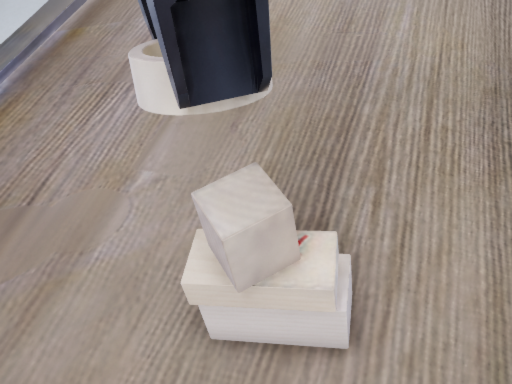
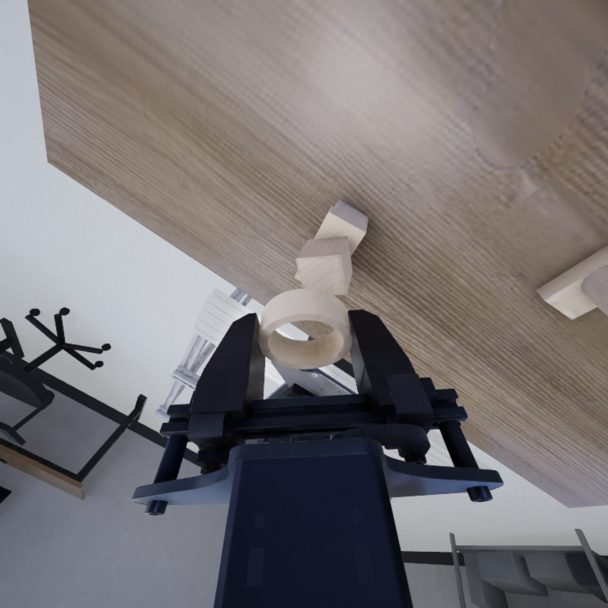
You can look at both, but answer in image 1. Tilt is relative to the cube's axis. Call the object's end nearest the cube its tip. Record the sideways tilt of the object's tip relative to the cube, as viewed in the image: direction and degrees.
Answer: Left, 7°

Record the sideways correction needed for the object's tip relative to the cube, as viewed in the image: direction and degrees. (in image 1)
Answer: Right, 7°

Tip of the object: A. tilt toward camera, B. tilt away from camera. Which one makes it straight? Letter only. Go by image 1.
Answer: B

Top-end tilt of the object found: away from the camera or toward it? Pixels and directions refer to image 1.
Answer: The top end is tilted 17° away from the camera.

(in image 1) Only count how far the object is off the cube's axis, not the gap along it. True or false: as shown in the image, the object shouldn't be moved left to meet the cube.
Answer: True

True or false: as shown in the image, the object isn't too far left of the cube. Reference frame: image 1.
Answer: False

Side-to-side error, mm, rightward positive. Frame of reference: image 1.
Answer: -2.2 mm

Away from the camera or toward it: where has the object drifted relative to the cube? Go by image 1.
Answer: Away from it
